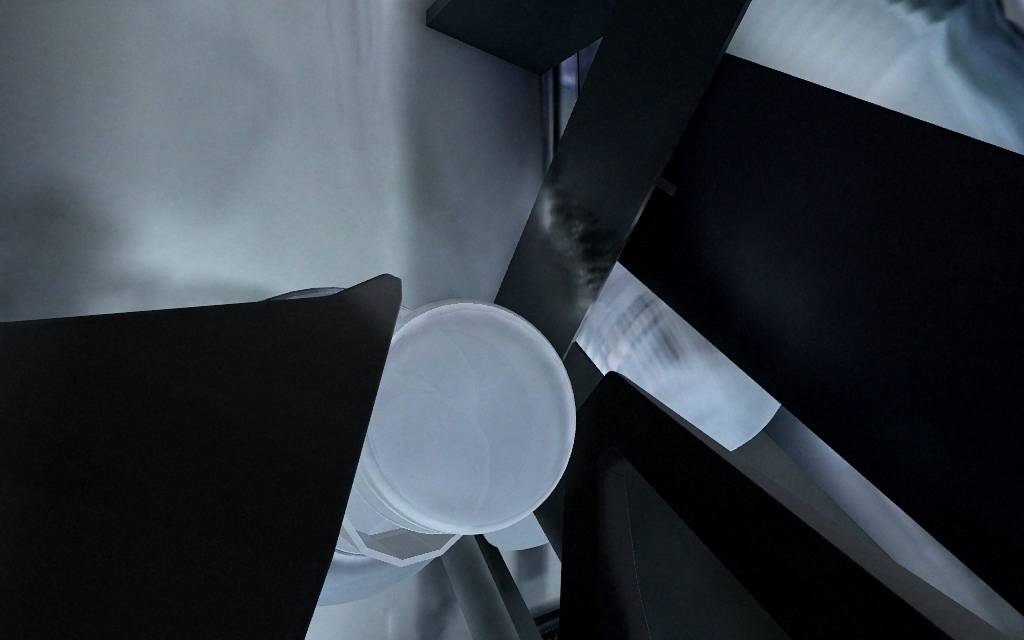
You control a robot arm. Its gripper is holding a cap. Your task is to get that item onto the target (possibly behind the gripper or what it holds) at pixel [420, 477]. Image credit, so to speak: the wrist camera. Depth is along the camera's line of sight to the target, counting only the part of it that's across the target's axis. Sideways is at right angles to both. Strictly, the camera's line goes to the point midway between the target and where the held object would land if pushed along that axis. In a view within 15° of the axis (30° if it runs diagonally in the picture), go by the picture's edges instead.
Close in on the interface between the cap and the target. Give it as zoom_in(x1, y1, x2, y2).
zoom_in(200, 140, 700, 640)
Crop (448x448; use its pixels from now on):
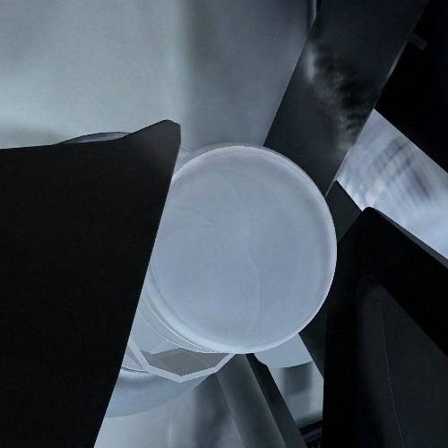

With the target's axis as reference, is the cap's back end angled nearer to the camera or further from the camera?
Nearer

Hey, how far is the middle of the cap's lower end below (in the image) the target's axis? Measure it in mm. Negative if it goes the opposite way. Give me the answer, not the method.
-12.4

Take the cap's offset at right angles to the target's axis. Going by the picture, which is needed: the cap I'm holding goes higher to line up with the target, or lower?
lower

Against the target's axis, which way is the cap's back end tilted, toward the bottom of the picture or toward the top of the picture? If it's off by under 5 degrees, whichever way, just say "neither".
Up

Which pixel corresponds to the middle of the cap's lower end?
(221, 251)

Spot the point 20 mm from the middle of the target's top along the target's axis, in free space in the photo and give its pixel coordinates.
(241, 322)

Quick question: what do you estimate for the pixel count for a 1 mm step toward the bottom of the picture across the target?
4.4

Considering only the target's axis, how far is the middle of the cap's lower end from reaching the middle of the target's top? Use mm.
10.2 mm

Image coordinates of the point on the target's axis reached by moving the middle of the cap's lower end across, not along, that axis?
(218, 311)

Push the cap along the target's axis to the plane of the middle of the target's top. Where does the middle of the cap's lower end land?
(200, 246)
